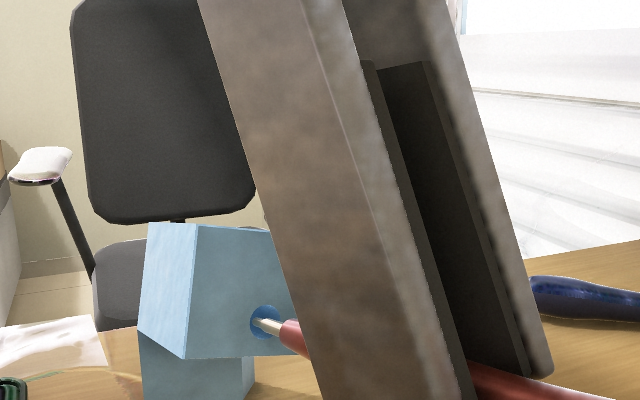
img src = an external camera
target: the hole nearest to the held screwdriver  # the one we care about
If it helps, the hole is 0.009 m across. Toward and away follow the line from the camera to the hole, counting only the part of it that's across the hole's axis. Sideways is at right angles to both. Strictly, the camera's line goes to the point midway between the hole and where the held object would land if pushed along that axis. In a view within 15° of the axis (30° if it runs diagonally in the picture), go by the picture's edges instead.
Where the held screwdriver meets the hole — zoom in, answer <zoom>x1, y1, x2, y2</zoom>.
<zoom>180, 260, 320, 400</zoom>
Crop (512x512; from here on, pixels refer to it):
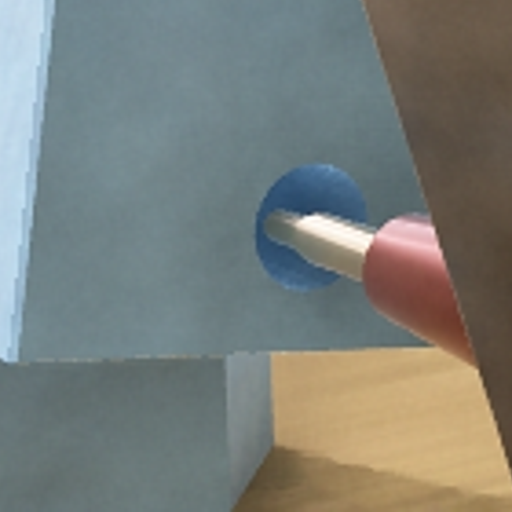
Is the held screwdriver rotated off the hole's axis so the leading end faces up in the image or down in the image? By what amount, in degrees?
Down, 1°
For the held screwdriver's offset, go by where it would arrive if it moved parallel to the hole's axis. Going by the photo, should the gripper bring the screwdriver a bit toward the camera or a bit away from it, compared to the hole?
A bit away from the camera, 5 mm.
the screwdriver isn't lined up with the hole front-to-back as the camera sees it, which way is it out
forward, toward the camera
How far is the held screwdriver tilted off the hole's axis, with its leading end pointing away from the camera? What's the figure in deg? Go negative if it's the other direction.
-1
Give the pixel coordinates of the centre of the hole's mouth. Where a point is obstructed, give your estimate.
(311, 227)
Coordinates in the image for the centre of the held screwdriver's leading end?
(264, 221)
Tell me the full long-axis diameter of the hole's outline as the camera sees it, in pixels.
129 px
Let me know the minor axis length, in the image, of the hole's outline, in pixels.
109 px
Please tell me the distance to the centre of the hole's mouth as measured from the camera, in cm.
14.9 cm
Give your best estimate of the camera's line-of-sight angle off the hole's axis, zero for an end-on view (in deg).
29°
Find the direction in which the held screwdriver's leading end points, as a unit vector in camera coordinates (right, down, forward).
[-0.56, 0.03, 0.83]
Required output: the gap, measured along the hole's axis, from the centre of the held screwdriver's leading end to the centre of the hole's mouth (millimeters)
2 mm
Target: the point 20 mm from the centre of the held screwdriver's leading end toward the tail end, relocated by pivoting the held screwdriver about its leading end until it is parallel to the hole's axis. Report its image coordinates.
(406, 273)
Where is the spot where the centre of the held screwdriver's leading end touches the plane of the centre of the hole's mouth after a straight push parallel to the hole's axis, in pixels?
(254, 217)
